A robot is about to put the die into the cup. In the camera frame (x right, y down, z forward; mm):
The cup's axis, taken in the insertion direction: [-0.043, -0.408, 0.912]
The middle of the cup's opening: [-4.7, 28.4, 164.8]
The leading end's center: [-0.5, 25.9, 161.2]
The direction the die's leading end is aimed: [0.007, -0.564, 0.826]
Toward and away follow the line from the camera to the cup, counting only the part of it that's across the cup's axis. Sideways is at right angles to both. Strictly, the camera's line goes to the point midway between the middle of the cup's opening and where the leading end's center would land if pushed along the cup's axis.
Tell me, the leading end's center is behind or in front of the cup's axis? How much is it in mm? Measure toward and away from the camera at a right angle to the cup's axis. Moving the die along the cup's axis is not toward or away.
3.6 mm in front

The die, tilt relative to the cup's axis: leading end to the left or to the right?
right

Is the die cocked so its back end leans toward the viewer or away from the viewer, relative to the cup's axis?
away

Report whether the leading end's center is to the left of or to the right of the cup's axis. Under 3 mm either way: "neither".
right
